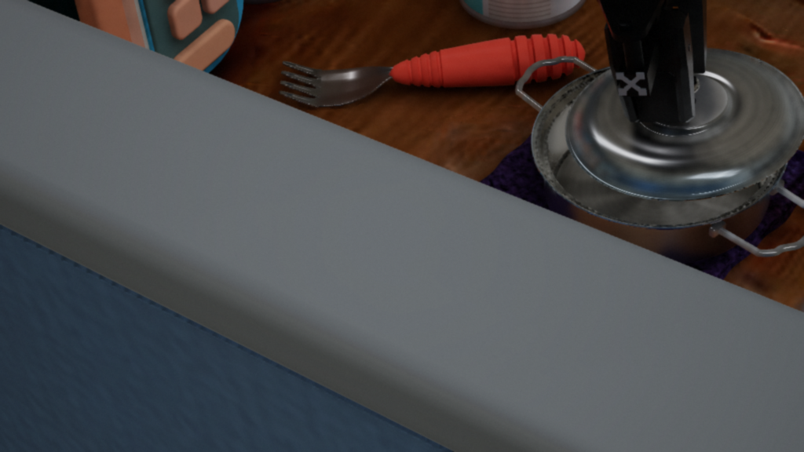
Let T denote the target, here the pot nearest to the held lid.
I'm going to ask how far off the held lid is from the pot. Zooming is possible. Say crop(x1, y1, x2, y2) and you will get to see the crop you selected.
crop(404, 10, 804, 410)
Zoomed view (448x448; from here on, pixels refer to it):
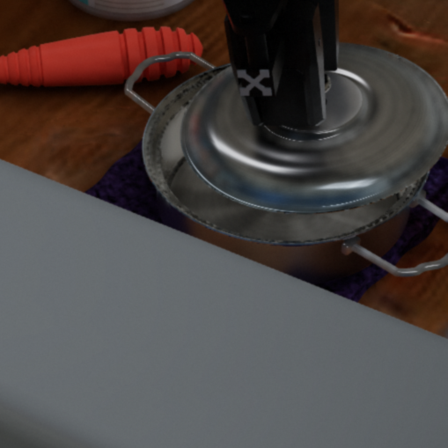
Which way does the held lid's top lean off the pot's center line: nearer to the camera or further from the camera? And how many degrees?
0°
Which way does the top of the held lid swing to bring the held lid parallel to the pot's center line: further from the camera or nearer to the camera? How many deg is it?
0°
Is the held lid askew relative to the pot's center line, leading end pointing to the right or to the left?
right
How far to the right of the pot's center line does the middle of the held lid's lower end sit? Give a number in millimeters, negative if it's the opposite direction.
+9.5
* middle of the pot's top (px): (285, 147)
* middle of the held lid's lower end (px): (314, 125)
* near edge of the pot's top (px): (278, 247)
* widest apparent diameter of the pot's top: 288 px
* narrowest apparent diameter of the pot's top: 185 px
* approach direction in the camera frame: [0.08, 0.72, 0.69]
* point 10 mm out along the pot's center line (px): (286, 126)
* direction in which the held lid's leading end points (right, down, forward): [0.18, 0.73, 0.67]
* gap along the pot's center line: 11.4 mm
